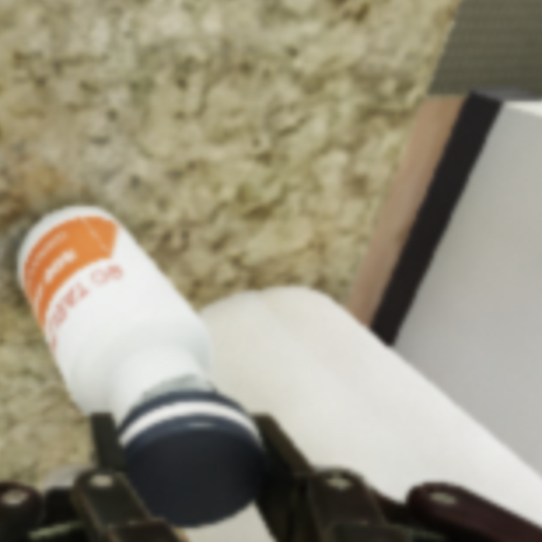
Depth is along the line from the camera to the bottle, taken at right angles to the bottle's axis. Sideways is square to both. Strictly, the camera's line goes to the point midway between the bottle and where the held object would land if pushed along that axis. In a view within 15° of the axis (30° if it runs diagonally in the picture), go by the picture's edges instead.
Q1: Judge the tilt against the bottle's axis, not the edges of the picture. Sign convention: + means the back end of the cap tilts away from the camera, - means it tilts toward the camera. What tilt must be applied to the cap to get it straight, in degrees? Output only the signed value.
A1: +10
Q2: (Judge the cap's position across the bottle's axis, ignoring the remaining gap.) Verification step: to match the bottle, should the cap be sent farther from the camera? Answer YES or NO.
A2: YES
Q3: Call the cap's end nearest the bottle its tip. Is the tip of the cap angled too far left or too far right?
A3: Too far right
